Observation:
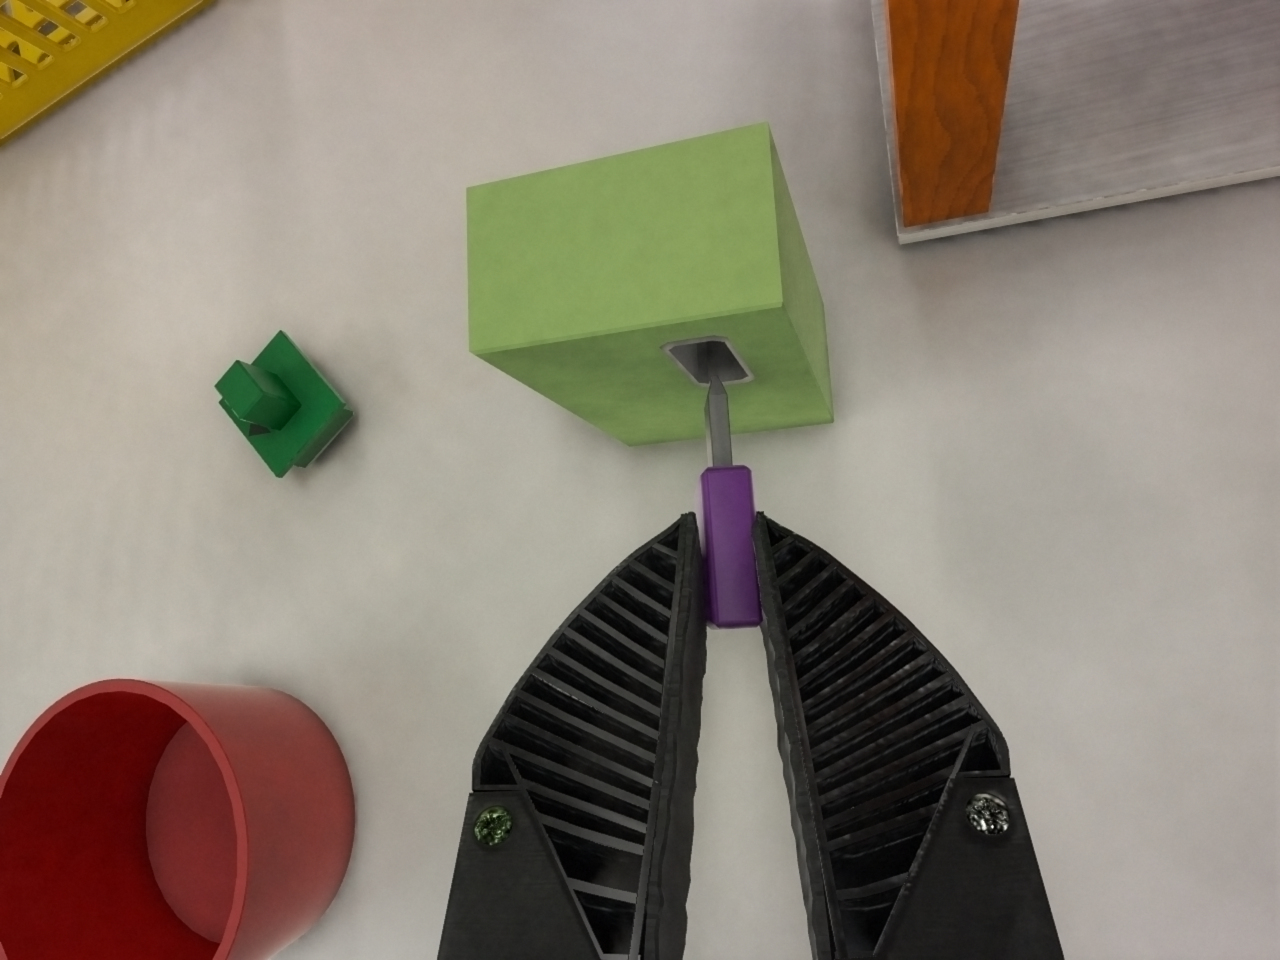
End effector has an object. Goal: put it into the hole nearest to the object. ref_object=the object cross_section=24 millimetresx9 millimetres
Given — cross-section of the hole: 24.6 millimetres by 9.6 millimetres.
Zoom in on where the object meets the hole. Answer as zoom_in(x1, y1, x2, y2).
zoom_in(380, 170, 850, 640)
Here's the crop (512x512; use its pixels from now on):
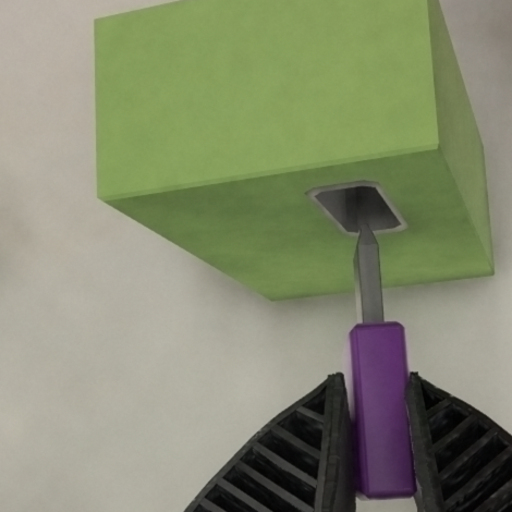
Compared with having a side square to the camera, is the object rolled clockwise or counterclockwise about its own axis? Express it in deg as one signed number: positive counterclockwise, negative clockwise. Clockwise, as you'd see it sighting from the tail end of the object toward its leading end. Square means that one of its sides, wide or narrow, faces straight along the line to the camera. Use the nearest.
-5
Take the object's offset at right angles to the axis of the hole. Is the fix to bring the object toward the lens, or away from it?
Toward the lens, 5.6 mm.
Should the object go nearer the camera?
Yes
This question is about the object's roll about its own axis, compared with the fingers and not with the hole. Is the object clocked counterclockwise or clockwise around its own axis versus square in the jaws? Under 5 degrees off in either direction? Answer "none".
clockwise
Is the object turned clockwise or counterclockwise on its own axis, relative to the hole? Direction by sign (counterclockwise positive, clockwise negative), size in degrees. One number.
-17
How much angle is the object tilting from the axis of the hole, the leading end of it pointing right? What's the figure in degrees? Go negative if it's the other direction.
0
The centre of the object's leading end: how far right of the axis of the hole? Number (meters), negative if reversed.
0.0003
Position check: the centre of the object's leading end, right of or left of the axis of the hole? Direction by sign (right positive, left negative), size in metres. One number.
0.0003
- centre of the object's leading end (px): (363, 229)
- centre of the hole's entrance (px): (360, 211)
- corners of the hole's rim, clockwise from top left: (311, 193), (373, 184), (403, 226), (349, 234)
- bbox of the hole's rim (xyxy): [311, 184, 403, 234]
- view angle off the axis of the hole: 73 degrees
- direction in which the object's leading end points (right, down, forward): [-0.06, -0.98, 0.17]
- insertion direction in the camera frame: [-0.05, -0.98, 0.17]
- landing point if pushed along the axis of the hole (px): (363, 220)
